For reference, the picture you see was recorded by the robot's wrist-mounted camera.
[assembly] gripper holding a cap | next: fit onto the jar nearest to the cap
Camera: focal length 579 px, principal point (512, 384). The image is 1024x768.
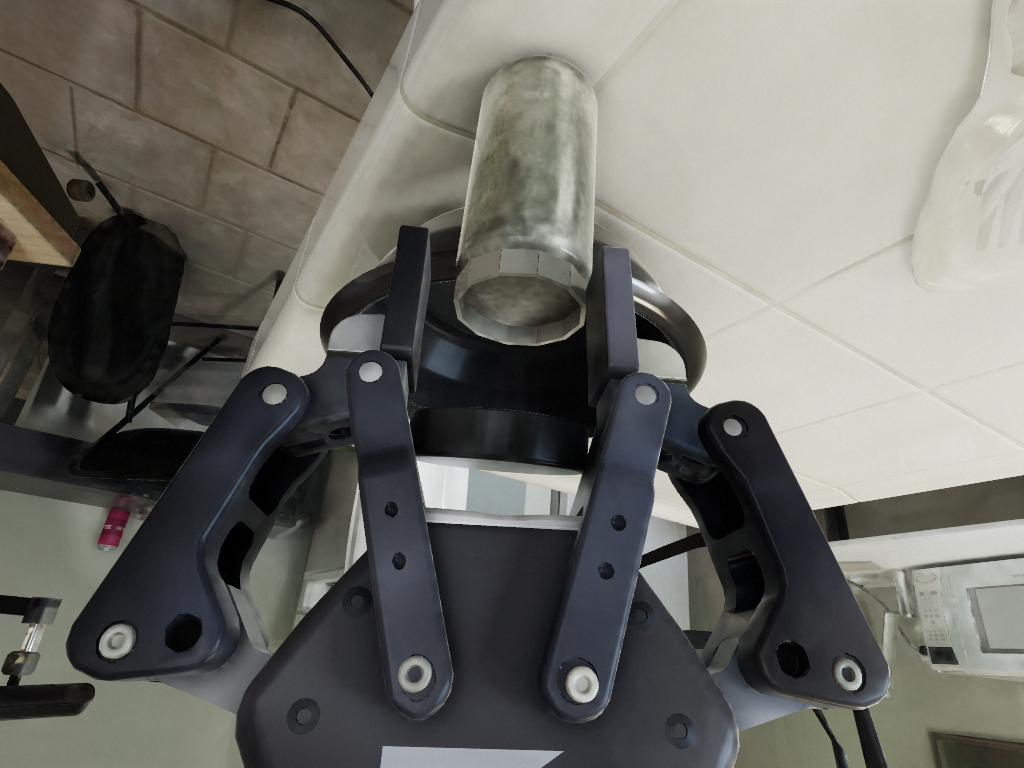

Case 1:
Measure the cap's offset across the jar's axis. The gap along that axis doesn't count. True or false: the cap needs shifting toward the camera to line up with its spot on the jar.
False
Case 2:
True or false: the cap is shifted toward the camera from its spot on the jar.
True
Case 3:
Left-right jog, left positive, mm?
-2.5 mm
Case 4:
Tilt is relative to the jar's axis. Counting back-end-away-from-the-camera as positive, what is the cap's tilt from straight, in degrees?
14 degrees
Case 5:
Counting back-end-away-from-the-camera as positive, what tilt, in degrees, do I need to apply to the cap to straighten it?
-14 degrees
